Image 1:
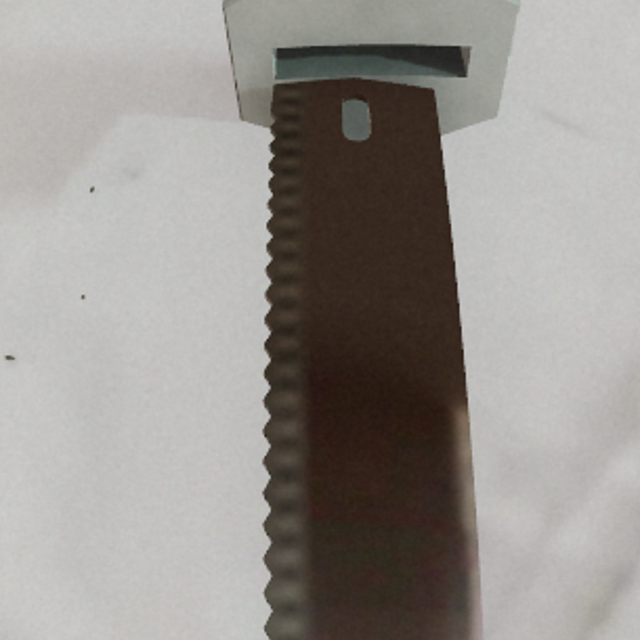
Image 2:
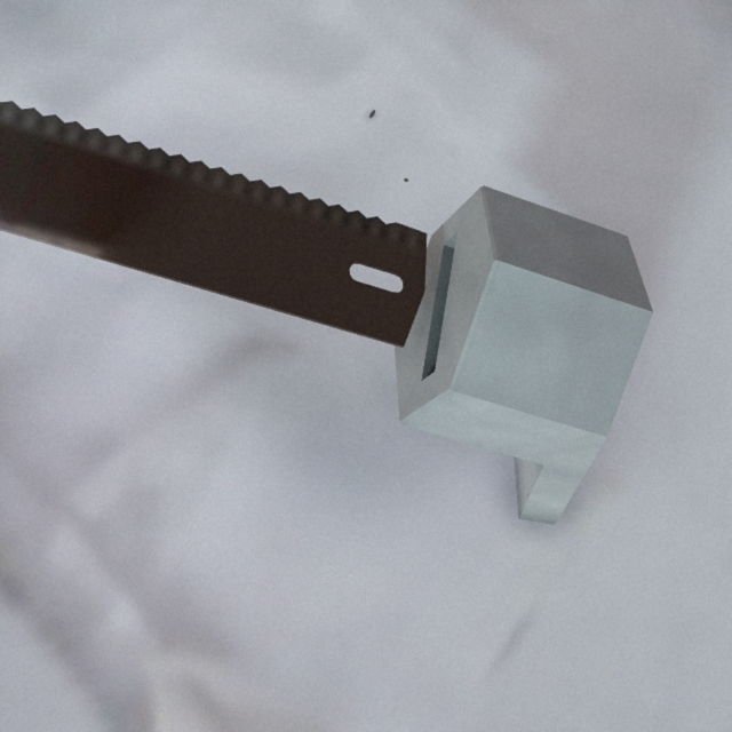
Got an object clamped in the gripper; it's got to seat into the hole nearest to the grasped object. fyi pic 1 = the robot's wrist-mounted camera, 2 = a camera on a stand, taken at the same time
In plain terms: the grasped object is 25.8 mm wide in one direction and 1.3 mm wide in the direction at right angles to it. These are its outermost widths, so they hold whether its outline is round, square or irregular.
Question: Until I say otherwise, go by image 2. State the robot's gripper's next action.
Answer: Swing the object's rear end 3° toward the viewer, pivoting on its leading end. Turn it 4° anticlockwise, as seen from its rear end. Shift the object 3.3 mm toward the viewer. Then slide it straight in.
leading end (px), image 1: (354, 80)
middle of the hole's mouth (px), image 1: (371, 60)
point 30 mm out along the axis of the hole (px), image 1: (381, 173)
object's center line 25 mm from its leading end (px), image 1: (358, 181)
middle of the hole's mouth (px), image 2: (439, 305)
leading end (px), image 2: (423, 292)
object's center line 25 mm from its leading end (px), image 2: (309, 257)
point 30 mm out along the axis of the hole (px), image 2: (302, 262)
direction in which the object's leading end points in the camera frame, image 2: [0.94, 0.27, 0.22]
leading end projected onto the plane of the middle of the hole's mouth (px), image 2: (437, 296)
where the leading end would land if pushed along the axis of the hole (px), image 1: (353, 70)
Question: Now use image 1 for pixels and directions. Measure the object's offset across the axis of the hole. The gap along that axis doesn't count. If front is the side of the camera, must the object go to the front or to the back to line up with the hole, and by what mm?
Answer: To the front, 2.0 mm.
